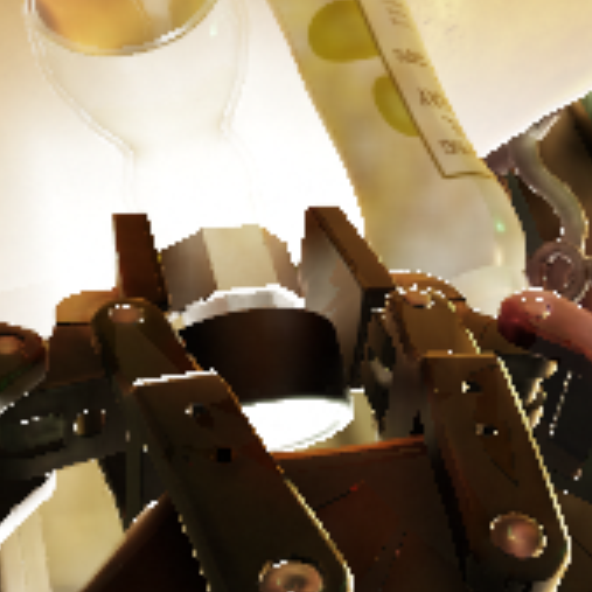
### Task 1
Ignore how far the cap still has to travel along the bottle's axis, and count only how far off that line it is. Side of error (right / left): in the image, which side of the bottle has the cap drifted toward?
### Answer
Right
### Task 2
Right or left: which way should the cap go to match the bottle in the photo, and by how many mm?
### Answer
Left, 1.1 mm
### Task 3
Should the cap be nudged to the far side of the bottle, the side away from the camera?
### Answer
Yes
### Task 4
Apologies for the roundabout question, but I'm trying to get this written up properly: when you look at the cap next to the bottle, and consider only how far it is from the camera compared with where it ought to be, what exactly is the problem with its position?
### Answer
It's too close to the camera
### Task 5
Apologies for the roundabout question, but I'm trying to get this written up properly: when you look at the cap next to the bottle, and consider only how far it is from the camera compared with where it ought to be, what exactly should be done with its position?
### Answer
Move it farther from the camera
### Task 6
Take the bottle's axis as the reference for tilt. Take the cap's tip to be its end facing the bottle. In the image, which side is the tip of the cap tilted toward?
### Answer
Right
